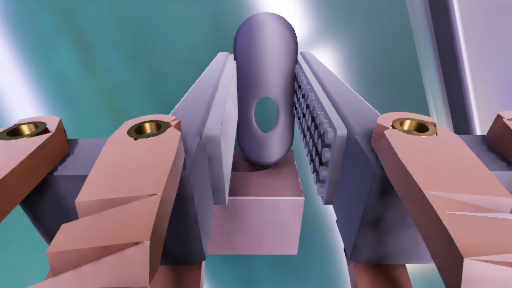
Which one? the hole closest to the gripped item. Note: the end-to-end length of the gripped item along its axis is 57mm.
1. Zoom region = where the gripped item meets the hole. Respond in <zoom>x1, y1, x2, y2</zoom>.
<zoom>140, 0, 420, 280</zoom>
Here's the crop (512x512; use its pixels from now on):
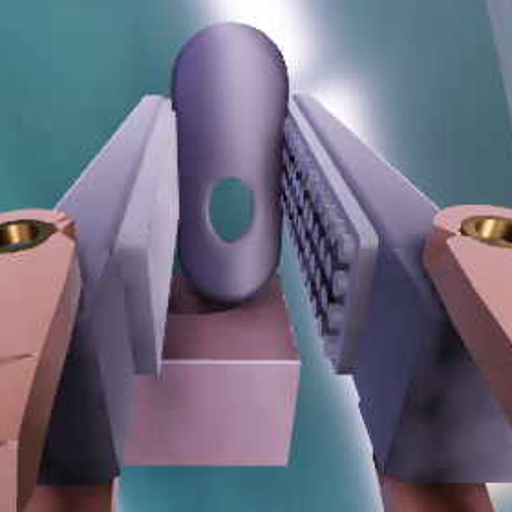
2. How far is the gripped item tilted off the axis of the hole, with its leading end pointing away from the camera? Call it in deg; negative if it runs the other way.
-11
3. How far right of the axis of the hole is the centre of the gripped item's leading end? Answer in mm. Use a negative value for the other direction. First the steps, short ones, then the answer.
Leading end at (229, 298), hole at (191, 304)
Gap along the axis ≈ 5.5 mm
Pushed straight in, it lands at (228, 317)
Its miss has a component of 37.1 px right
Scale that way ≈ 4.16 px/mm
Offset = 37.1 / 4.16 = 8.9 mm
Final answer: 8.9
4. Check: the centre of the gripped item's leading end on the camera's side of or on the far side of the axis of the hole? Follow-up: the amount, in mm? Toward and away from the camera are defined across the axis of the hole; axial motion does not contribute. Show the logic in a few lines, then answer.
Leading end at (229, 298), hole at (191, 304)
Gap along the axis ≈ 5.5 mm
Pushed straight in, it lands at (228, 317)
Its miss has a component of 12.5 px towards the camera
Scale that way ≈ 2.45 px/mm
Offset = 12.5 / 2.45 = 5.1 mm
Final answer: 5.1 mm to the camera's side
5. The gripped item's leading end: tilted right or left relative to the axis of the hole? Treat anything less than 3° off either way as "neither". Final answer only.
neither
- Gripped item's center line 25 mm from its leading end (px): (229, 190)
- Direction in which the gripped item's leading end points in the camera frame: [0.01, 0.94, 0.34]
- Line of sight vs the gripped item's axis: 66°
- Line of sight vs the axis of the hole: 55°
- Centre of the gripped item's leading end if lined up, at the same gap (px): (191, 285)
